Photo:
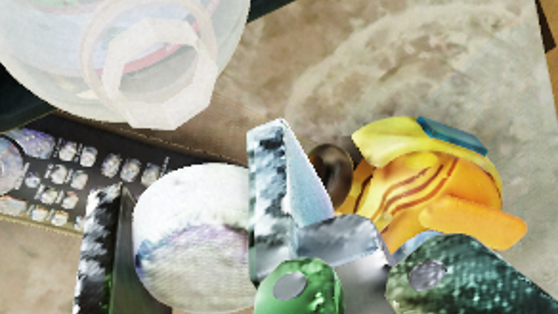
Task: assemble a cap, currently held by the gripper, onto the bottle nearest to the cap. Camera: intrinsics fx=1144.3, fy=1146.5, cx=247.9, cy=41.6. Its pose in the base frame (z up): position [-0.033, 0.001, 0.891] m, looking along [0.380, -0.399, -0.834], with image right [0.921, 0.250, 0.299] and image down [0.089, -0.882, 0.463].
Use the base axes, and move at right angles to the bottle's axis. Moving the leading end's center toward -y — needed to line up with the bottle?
No
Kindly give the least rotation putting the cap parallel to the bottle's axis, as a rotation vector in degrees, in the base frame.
[-12, 11, 0]
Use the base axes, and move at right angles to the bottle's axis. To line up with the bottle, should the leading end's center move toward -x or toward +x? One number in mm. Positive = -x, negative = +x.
2.7
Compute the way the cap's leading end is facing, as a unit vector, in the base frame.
[0.19, 0.21, -0.96]
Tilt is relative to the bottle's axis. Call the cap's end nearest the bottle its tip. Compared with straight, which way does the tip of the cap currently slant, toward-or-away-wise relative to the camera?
Toward the camera
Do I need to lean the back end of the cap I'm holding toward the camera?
Yes.
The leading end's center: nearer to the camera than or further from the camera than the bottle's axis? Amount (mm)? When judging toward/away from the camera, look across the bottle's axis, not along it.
8.9 mm further
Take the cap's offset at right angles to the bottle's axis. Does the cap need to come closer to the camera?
Yes.
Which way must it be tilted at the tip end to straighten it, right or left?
left
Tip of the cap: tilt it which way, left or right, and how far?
16° to the left
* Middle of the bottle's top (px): [164, 83]
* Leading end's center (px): [211, 219]
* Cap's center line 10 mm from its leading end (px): [213, 264]
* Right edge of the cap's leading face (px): [286, 200]
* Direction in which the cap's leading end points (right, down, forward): [-0.06, -0.61, 0.79]
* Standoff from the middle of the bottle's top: 31.2 mm
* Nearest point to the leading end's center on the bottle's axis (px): [208, 175]
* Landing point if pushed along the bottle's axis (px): [167, 124]
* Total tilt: 16°
